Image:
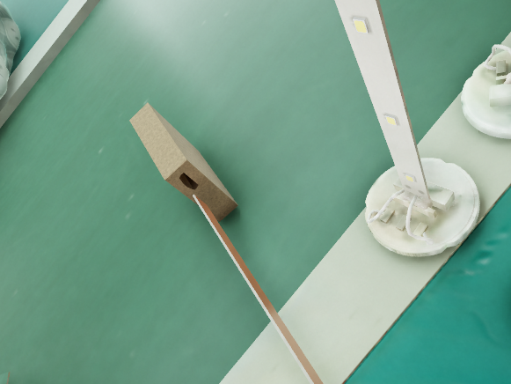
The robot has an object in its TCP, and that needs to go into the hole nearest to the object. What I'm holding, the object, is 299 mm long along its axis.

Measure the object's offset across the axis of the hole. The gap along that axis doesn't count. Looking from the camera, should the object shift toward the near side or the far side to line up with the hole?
Near side

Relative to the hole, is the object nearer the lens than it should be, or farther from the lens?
Farther

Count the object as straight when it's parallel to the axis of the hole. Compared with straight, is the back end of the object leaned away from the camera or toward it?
Toward the camera
